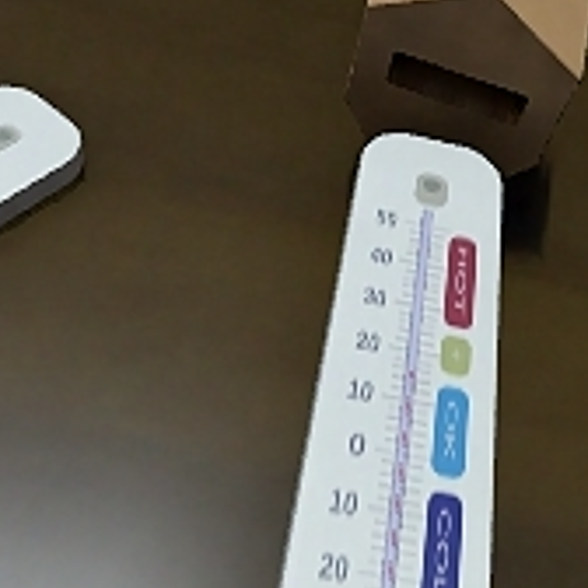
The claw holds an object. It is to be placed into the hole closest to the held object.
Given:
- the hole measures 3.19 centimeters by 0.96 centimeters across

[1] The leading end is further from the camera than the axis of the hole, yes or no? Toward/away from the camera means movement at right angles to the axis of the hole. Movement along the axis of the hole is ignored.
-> yes
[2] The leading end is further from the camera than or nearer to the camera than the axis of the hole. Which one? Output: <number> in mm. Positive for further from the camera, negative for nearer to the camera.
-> 8
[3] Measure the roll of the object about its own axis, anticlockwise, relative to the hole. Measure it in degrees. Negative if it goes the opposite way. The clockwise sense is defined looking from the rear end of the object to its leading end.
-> 1
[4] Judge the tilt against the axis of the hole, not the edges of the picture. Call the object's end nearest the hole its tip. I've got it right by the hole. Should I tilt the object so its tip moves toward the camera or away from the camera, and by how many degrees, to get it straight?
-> Tip toward the camera, 2°
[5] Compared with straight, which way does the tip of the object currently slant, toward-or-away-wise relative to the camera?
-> Away from the camera
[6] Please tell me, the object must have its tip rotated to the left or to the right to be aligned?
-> To the right.
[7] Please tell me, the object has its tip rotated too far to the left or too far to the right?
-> Too far to the left.
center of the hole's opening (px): (456, 89)
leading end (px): (432, 152)
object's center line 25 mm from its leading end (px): (423, 235)
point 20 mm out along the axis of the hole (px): (438, 148)
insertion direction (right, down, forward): [0.21, -0.72, 0.66]
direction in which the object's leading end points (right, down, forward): [0.08, -0.73, 0.68]
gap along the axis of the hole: 13 mm
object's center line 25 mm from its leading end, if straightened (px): (406, 234)
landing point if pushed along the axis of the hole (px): (443, 115)
